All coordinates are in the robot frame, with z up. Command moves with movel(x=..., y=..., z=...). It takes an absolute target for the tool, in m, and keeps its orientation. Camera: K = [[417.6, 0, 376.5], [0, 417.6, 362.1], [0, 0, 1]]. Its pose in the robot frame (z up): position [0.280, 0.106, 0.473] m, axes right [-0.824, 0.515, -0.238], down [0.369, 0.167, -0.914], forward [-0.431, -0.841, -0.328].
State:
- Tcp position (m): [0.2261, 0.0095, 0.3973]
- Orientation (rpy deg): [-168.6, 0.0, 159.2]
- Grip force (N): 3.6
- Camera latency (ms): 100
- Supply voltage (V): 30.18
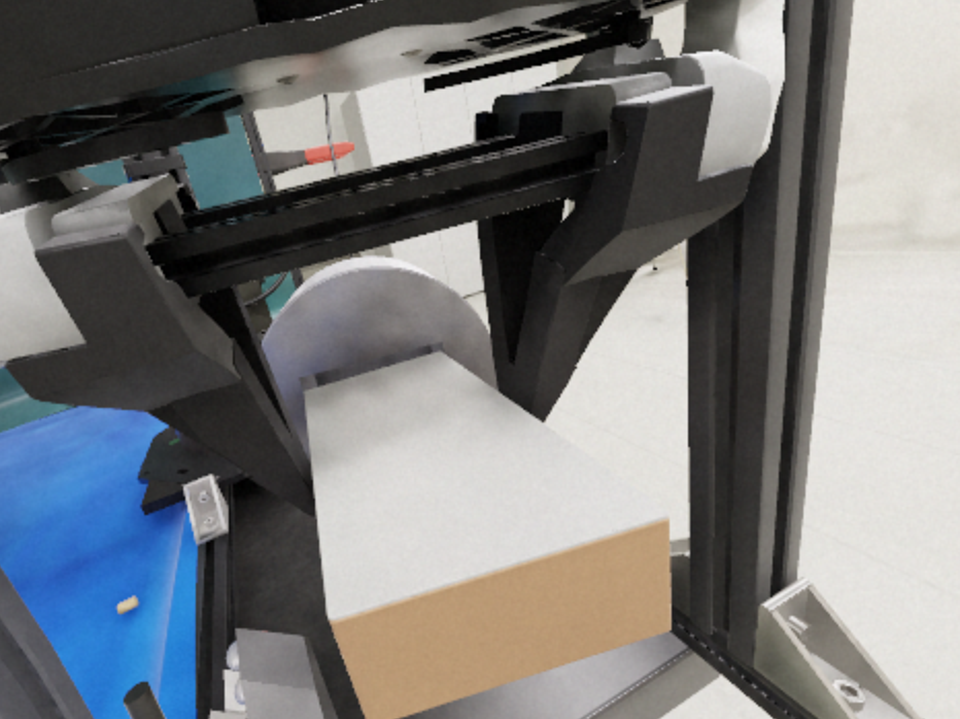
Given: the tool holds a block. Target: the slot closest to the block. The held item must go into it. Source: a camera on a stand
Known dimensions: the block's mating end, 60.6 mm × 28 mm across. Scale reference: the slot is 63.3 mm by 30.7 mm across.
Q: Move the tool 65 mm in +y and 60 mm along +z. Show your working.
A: Now at [0.2261, 0.0095, 0.3973]
Move by [0.0000, 0.0650, 0.0600]
x: 0.2261 + 0.0000 = 0.2261
y: 0.0095 + 0.0650 = 0.0745
z: 0.3973 + 0.0600 = 0.4573
Answer: movel(x=0.2261, y=0.0745, z=0.4573)

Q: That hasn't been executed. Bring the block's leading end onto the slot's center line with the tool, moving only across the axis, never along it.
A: movel(x=0.2262, y=0.0094, z=0.3990)
